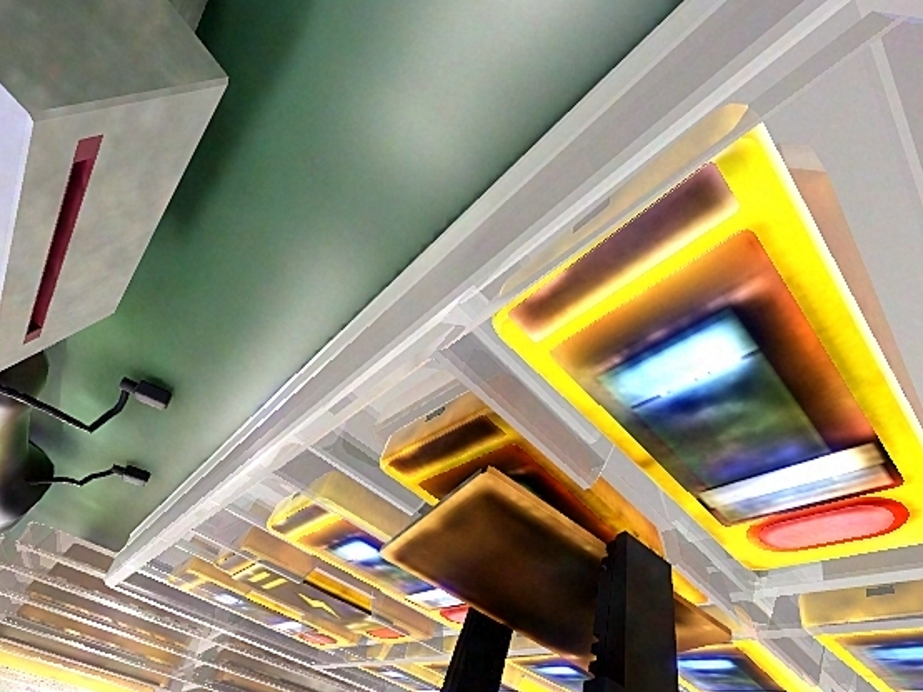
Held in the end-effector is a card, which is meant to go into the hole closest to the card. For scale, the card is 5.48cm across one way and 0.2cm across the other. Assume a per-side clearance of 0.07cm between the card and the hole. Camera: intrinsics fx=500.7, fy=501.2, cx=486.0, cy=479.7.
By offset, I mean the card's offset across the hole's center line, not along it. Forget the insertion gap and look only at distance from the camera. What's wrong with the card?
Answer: Too close to the camera.

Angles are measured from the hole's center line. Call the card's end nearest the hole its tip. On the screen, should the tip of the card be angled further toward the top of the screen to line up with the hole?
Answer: Yes

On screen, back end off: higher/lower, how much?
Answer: Higher, 14°

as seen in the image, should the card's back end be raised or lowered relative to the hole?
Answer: it should be lowered.

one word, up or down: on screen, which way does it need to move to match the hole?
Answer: down

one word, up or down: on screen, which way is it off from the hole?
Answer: up

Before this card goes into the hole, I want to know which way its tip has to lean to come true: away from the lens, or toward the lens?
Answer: Toward the lens

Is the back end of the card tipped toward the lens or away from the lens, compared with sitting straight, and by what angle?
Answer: Toward the lens, 6°

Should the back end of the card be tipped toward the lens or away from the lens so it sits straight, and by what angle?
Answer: Away from the lens, 6°
